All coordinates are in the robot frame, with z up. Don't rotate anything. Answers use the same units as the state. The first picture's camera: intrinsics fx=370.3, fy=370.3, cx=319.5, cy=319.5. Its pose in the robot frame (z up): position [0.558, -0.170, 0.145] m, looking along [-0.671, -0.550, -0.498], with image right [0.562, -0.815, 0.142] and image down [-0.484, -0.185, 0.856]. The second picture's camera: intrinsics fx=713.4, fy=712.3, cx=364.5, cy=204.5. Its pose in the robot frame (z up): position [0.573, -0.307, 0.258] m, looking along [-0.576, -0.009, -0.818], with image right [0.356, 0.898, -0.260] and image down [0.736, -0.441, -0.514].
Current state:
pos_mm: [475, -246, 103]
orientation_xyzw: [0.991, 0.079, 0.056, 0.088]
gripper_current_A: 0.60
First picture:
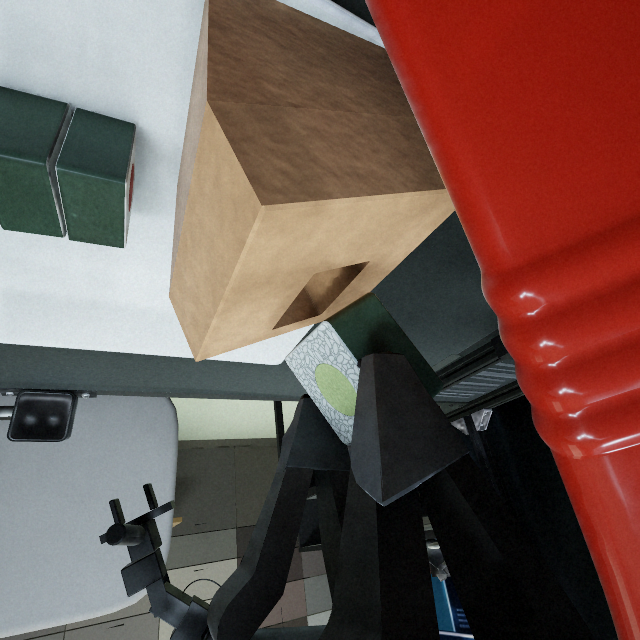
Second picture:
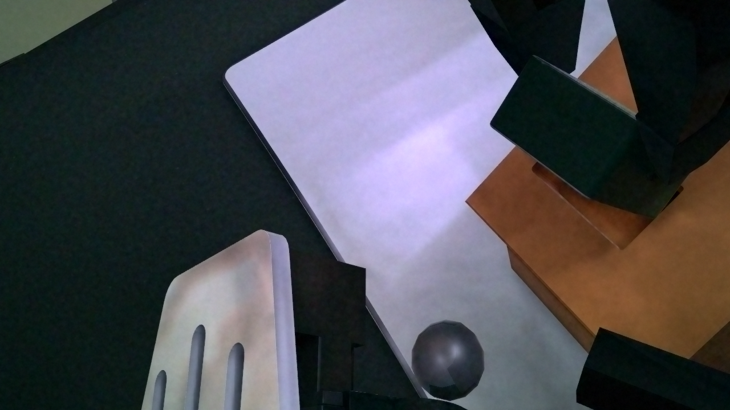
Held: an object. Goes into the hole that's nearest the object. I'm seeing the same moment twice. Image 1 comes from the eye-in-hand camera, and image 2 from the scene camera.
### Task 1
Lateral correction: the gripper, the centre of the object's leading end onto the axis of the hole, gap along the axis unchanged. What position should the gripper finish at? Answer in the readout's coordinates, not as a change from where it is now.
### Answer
[469, -255, 99]
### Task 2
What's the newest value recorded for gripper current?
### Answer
0.60 A
